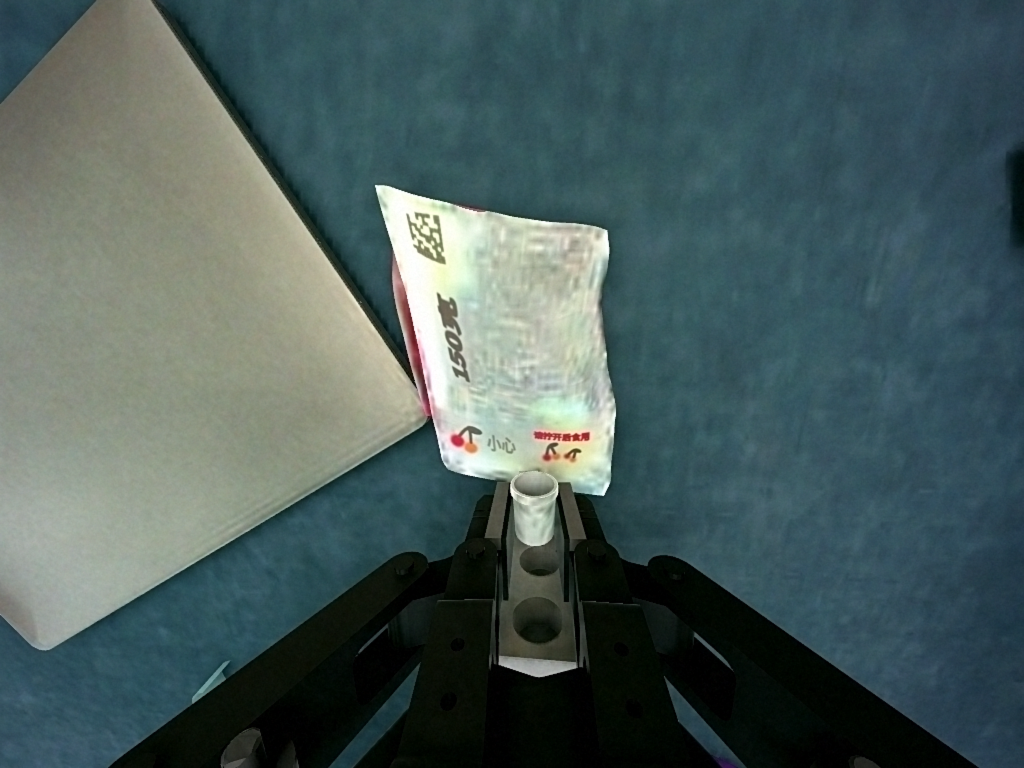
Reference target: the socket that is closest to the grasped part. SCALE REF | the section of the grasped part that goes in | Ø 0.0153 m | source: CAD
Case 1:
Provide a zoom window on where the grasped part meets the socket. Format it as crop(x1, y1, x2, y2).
crop(440, 480, 670, 710)
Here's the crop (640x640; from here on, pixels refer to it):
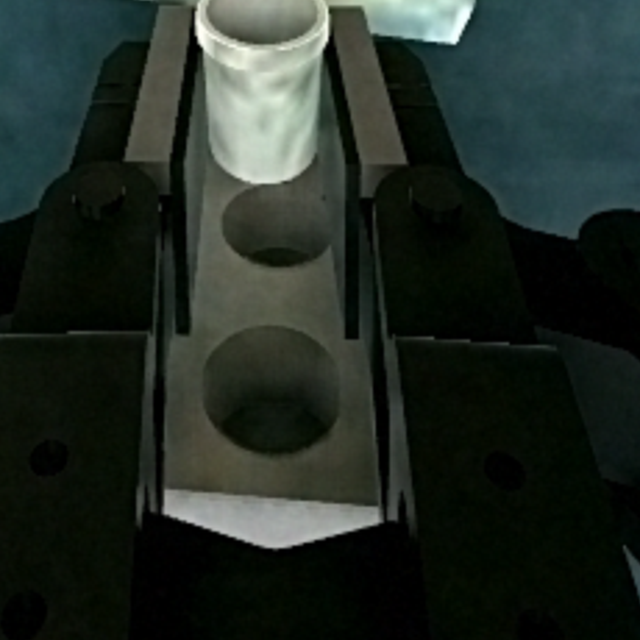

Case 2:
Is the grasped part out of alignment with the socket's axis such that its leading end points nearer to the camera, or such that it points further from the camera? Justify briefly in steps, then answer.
If it were straight, the grasped part would be seen about 54° from end-on
It's seen about 49° from end-on
Its back end leans 54 - 49 = 5° nearer to the camera, so its leading end points further from the camera
Answer: Further

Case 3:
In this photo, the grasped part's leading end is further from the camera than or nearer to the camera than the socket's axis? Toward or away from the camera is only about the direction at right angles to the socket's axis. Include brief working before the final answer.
Leading end at (263, 149), socket at (271, 385)
Gap along the axis ≈ 28.7 mm
Pushed straight in, it lands at (268, 328)
Its miss has a component of 56.9 px further from the camera
Scale that way ≈ 6.35 px/mm
Offset = 56.9 / 6.35 = 9.0 mm
Answer: Further
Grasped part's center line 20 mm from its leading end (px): (262, 22)
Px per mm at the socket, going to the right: 7.5
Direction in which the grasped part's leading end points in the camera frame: [0.03, 0.96, 0.28]
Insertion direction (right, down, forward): [0.04, 0.98, 0.20]
